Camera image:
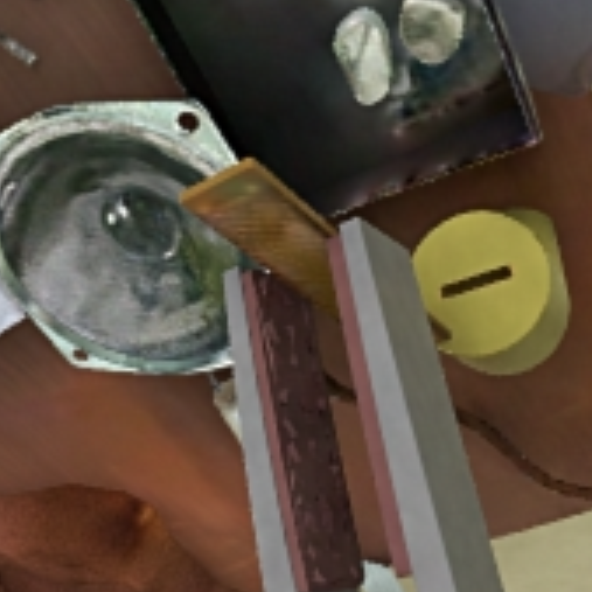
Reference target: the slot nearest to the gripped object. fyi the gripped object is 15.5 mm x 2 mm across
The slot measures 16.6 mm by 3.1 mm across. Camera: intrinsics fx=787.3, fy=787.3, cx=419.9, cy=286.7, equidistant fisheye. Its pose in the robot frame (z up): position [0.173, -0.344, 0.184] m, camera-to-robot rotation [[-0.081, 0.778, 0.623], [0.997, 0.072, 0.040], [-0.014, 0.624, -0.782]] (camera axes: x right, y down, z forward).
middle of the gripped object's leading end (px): [421, 348]
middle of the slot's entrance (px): [475, 282]
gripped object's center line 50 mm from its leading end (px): [295, 249]
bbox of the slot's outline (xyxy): [439, 264, 512, 299]
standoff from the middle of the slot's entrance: 3.5 mm
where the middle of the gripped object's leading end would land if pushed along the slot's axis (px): [426, 351]
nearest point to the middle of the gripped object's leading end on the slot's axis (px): [471, 278]
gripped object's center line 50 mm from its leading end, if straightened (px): [322, 294]
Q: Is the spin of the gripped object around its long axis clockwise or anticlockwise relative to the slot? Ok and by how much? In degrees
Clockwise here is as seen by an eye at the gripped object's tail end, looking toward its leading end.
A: anticlockwise, 1 degree
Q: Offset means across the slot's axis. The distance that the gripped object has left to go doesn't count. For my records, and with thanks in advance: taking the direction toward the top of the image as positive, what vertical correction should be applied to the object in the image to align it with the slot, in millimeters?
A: +14.9 mm
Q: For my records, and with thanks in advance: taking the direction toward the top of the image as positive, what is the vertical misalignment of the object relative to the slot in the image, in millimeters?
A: -14.9 mm
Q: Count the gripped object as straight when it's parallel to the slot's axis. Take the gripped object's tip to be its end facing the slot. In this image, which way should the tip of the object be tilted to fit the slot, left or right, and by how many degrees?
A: Left, 7 degrees
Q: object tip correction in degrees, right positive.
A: -7
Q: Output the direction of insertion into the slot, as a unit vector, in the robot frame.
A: [0.73, 0.37, -0.57]
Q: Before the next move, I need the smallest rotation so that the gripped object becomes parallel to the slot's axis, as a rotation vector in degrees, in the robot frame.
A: [-7, 9, -4]
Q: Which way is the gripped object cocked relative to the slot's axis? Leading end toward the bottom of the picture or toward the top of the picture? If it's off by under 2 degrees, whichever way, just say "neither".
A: down
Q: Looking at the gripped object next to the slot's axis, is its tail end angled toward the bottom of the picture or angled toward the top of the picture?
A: up
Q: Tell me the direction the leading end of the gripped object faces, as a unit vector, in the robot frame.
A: [0.78, 0.48, -0.40]
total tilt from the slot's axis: 12 degrees
